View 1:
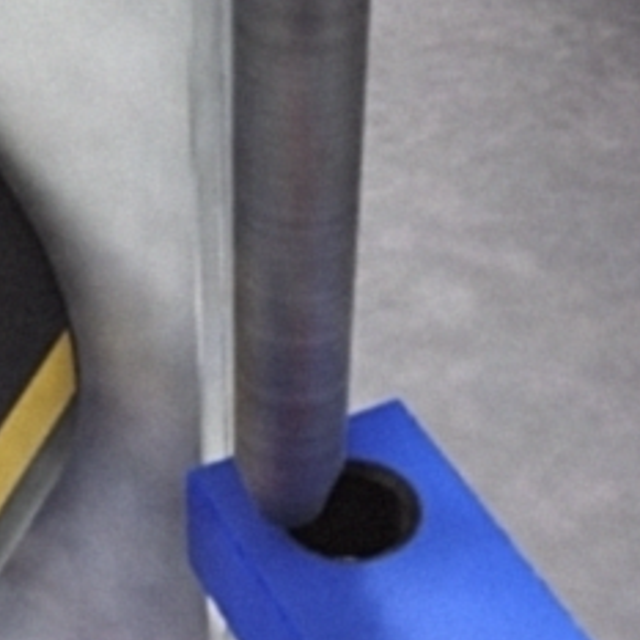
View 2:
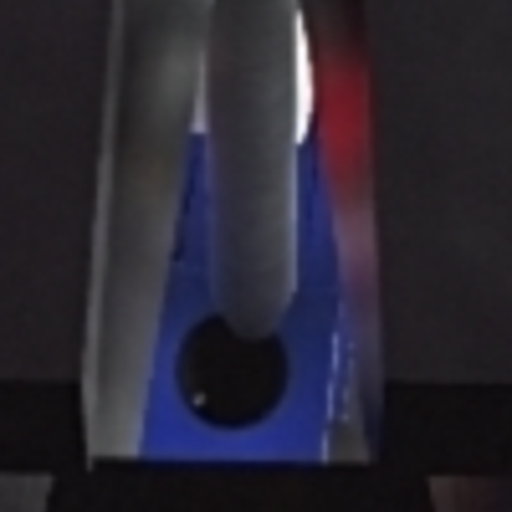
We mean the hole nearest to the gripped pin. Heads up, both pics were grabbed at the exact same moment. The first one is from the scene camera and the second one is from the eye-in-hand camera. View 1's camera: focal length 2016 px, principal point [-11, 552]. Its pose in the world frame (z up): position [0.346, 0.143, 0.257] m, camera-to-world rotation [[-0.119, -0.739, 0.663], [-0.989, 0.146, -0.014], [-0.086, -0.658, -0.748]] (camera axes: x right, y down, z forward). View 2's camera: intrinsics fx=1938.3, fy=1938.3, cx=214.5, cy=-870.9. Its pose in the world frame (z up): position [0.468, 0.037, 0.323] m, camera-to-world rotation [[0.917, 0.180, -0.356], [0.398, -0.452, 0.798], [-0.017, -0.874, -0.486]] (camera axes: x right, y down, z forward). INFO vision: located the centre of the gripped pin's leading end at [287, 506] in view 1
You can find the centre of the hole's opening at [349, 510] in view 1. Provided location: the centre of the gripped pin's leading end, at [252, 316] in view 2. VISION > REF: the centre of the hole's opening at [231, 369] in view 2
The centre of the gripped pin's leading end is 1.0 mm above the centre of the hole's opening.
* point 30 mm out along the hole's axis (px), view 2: [226, 140]
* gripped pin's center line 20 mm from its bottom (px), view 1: [294, 269]
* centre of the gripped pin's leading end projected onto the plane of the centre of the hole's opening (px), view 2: [252, 323]
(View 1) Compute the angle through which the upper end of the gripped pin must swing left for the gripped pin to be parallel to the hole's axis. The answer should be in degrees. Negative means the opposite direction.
-0.4
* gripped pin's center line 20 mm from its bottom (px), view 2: [252, 167]
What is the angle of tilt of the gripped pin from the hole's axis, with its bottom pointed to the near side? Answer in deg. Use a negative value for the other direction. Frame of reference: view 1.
+0.1
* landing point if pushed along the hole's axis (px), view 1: [287, 517]
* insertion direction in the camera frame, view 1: [0.09, 0.66, 0.75]
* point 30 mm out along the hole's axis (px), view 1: [375, 133]
